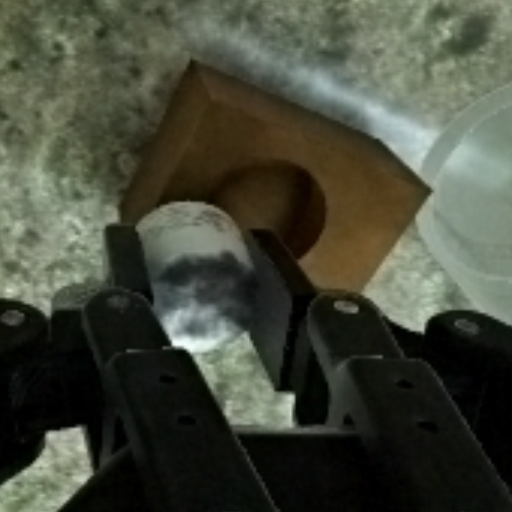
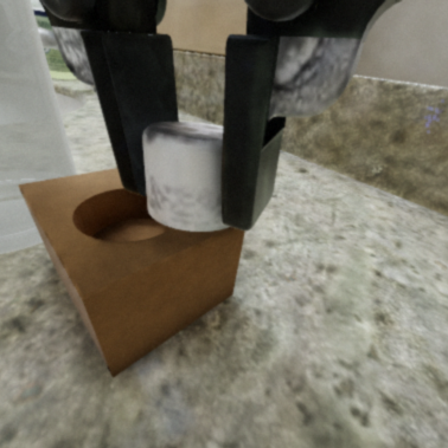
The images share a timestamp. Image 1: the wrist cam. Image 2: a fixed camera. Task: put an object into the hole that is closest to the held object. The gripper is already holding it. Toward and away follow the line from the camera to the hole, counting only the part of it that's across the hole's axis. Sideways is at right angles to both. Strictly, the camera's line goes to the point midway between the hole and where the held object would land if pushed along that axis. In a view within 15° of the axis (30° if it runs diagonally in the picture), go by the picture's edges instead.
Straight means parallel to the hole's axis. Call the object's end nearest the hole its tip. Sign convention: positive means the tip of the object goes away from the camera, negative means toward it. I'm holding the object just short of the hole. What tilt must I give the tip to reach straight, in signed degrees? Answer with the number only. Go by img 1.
5

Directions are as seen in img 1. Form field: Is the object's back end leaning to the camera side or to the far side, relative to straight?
The back end leans 5° to the far side.

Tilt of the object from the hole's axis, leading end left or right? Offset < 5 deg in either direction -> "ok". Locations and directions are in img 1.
ok

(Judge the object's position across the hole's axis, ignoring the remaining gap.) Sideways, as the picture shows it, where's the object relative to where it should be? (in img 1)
Too far left

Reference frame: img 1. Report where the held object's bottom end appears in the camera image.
[183, 252]

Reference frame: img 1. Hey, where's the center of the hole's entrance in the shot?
[260, 218]

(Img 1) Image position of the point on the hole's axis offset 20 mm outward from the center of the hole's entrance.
[280, 259]

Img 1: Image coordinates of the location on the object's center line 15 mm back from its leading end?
[193, 289]

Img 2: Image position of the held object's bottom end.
[196, 207]

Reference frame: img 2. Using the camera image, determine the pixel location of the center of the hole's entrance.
[131, 210]

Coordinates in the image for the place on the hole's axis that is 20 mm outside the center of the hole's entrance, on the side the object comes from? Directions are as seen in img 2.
[121, 144]

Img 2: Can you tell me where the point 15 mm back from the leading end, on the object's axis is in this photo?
[199, 157]

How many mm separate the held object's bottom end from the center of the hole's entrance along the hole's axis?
4 mm

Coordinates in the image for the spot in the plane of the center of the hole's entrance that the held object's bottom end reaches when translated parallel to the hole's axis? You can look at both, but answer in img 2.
[196, 217]

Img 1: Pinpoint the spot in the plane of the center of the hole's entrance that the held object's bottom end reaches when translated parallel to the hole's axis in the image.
[182, 245]

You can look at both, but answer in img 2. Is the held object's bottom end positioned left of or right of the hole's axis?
Right

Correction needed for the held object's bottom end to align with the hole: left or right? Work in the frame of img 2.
Left
